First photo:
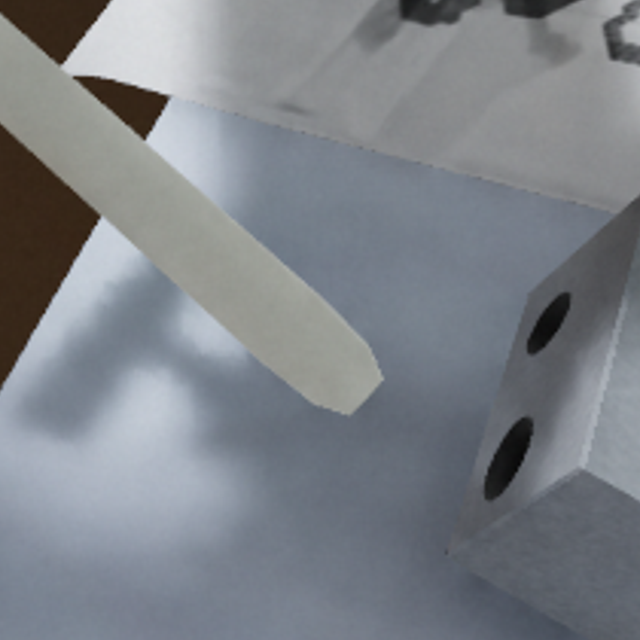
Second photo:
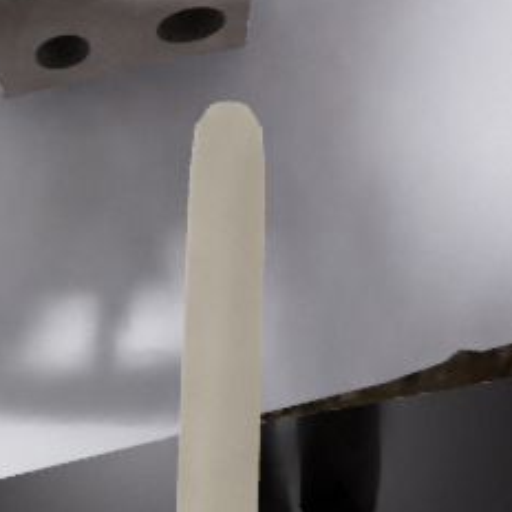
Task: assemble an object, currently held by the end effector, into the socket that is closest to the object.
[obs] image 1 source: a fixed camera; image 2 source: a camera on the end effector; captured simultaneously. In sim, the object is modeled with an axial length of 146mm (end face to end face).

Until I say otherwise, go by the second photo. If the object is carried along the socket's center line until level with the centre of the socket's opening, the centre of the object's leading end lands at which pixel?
(203, 25)
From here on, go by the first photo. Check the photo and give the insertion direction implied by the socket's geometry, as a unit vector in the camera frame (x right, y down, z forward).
[0.86, 0.50, -0.08]
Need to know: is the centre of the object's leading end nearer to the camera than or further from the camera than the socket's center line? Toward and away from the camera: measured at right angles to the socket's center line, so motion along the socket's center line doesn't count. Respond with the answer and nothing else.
Nearer
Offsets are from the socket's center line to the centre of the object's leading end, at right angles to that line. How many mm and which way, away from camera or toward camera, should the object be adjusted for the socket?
0.9 mm away from the camera.
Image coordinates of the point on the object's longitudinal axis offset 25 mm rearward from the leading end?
(219, 265)
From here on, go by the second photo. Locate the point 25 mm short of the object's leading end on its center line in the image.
(225, 241)
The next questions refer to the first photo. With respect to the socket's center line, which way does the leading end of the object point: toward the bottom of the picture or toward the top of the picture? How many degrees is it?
12 degrees down
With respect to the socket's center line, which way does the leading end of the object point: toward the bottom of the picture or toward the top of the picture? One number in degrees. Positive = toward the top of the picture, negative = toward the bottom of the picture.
-12
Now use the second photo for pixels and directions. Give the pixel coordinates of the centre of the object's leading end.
(229, 109)
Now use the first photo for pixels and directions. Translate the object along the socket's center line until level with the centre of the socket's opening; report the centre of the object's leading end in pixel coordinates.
(501, 473)
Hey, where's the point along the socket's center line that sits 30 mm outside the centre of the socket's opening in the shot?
(298, 338)
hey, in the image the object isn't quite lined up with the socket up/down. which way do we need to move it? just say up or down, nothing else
up
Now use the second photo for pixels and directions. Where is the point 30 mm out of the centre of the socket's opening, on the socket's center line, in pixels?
(232, 163)
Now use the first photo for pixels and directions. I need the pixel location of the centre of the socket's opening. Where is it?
(507, 458)
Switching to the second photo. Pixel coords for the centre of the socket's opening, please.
(191, 25)
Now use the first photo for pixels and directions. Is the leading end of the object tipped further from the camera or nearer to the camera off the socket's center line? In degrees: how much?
9 degrees nearer
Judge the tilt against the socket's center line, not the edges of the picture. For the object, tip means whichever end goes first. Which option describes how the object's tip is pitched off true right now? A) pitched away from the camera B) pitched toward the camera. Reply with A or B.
B
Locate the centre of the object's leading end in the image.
(366, 396)
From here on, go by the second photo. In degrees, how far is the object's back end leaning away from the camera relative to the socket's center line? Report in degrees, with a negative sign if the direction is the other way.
-3
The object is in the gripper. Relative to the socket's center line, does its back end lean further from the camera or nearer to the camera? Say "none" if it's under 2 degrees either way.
Nearer
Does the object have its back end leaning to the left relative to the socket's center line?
Yes
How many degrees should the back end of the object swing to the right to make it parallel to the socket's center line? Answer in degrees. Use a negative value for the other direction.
15
